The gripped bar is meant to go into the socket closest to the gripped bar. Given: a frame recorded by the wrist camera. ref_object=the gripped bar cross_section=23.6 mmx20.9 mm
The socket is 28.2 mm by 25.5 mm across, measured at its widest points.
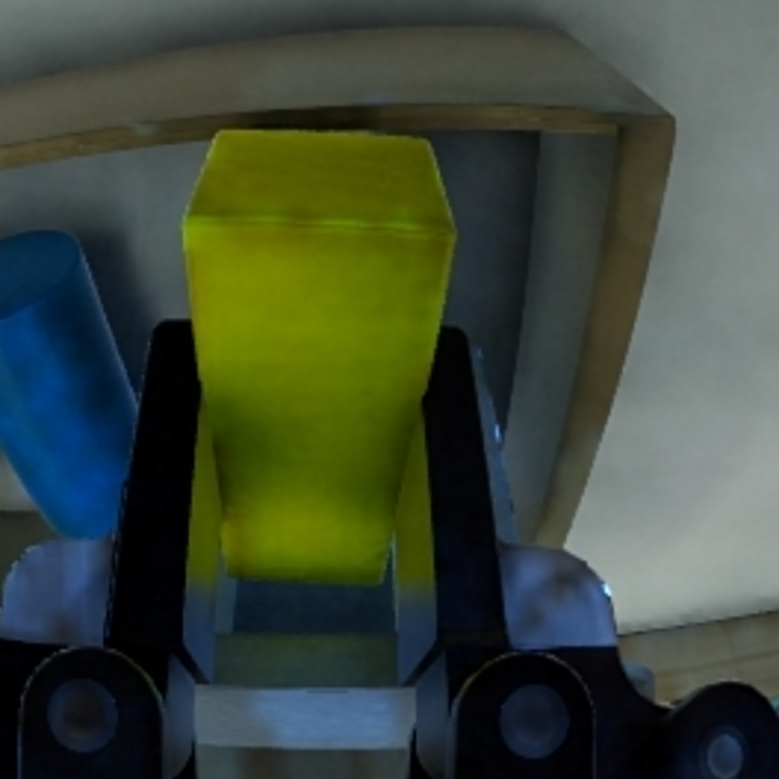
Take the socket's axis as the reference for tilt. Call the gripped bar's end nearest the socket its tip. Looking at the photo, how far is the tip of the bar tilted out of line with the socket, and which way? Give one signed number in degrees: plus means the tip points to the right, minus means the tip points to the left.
-6°
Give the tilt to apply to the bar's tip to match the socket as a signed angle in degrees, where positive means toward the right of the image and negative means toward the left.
+6°
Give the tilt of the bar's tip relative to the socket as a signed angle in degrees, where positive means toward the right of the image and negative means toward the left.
-6°
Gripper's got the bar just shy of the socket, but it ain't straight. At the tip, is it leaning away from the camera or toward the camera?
Away
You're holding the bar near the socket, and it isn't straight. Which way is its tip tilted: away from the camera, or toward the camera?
away
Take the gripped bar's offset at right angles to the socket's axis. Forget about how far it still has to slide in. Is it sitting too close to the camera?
No
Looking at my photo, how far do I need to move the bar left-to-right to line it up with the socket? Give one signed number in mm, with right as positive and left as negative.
-0.8 mm
